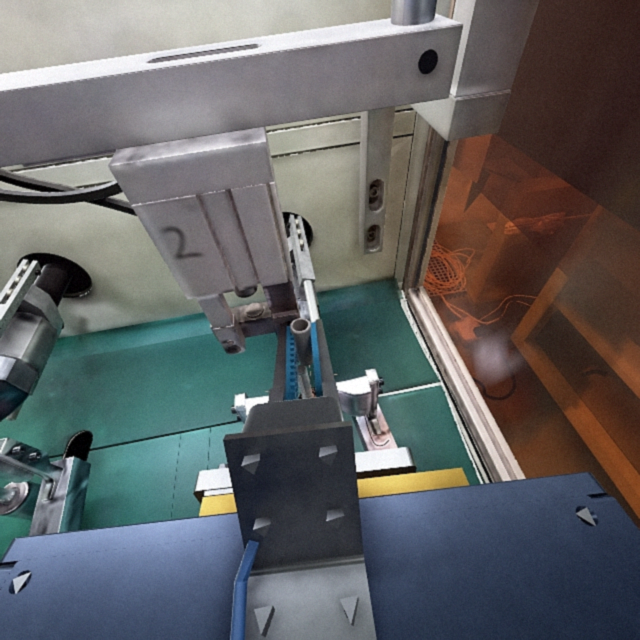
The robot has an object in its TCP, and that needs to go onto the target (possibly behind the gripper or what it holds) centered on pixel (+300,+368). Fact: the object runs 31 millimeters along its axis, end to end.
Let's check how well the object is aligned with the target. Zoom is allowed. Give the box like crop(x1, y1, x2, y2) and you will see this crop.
crop(260, 310, 360, 410)
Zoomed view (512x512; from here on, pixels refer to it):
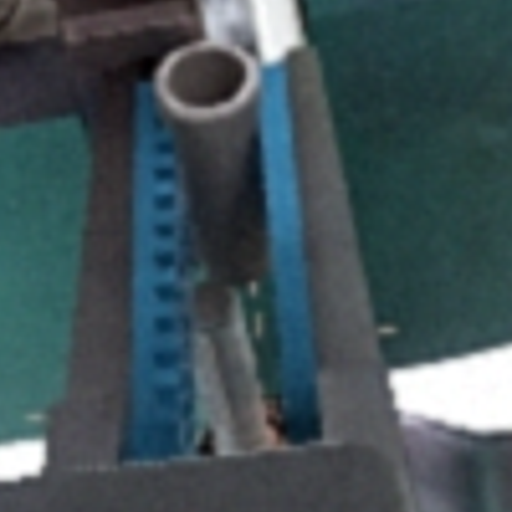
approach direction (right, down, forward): [0.08, 0.63, 0.78]
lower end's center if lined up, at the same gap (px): (200, 271)
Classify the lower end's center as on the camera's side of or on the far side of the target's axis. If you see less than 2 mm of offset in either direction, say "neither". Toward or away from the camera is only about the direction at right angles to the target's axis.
neither
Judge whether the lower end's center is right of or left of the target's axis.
right
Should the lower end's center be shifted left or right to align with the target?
left
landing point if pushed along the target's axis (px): (244, 285)
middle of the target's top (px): (207, 301)
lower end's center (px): (237, 254)
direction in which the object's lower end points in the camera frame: [0.07, 0.68, 0.73]
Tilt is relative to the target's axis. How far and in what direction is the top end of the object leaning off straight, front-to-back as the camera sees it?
4° away from the camera
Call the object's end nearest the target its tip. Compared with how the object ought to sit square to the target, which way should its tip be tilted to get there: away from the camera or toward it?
Away from the camera
